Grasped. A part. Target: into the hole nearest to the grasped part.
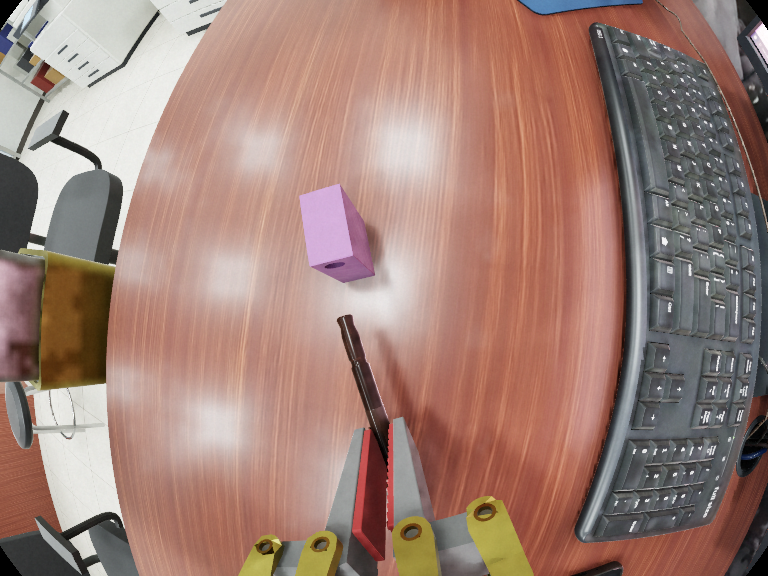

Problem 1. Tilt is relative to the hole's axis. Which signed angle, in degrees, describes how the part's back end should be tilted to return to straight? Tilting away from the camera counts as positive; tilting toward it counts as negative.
+4°
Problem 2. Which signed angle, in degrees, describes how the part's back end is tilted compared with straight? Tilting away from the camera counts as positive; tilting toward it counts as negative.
-4°
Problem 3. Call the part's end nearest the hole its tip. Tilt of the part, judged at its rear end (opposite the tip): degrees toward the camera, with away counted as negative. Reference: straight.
4°
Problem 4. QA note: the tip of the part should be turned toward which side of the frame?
Right
